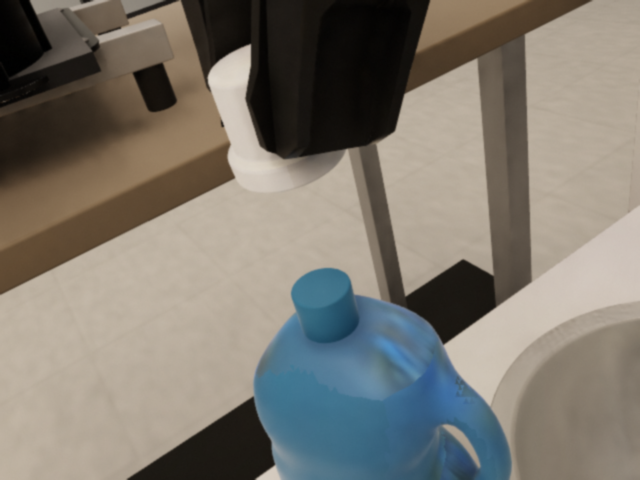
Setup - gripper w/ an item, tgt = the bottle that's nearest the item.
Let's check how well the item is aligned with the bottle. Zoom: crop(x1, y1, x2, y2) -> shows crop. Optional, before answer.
crop(170, 20, 490, 340)
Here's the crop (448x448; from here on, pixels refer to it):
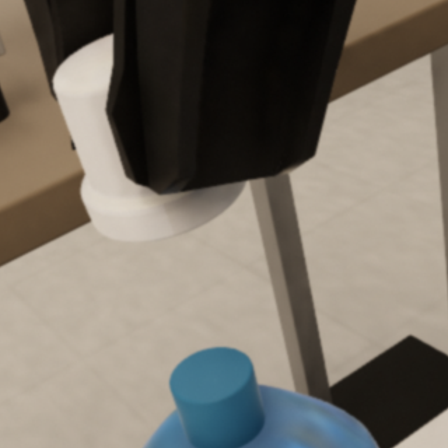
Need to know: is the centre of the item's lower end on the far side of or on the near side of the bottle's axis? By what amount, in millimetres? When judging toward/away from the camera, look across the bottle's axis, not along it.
0.8 mm to the far side
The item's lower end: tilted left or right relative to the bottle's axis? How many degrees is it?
4.0 degrees right
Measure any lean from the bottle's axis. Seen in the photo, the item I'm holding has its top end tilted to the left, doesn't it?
Yes
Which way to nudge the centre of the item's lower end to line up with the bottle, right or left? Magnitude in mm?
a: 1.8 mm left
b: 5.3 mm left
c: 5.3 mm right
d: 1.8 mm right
a
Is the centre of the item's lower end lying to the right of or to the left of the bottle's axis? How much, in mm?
1.8 mm right
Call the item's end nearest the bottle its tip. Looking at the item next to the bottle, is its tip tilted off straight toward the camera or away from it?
Its tip is tilted off away from the camera.
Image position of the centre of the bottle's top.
[210, 372]
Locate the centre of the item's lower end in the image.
[170, 194]
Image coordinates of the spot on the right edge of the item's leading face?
[247, 167]
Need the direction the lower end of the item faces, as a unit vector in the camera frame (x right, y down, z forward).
[0.28, 0.75, 0.60]
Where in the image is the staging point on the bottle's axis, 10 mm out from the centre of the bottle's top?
[197, 328]
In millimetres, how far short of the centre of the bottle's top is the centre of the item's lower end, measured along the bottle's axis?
35.4 mm
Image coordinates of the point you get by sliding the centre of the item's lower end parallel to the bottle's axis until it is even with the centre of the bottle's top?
[219, 367]
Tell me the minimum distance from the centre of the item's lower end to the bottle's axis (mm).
2.0
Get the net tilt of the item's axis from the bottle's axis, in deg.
5.3
